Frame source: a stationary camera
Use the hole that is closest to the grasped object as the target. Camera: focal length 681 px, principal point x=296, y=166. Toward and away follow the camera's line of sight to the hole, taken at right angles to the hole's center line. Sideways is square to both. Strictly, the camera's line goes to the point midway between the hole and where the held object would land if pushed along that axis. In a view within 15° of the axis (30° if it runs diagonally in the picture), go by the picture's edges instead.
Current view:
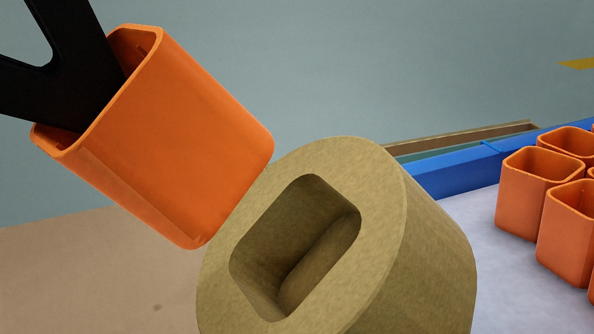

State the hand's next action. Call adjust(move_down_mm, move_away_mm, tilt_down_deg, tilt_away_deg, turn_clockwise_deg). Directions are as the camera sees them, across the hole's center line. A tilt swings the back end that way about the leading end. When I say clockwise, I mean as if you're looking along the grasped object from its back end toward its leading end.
adjust(-0.3, 0.6, 1, -1, 11)
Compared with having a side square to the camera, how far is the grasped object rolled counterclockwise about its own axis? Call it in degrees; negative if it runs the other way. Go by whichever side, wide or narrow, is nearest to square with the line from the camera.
+6
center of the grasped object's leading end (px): x=211, y=183
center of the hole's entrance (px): x=290, y=243
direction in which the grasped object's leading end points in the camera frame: [0.61, 0.57, 0.55]
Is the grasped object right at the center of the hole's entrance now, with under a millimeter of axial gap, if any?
no
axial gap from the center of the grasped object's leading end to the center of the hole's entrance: 29 mm
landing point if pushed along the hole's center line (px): x=291, y=244
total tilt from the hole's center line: 2°
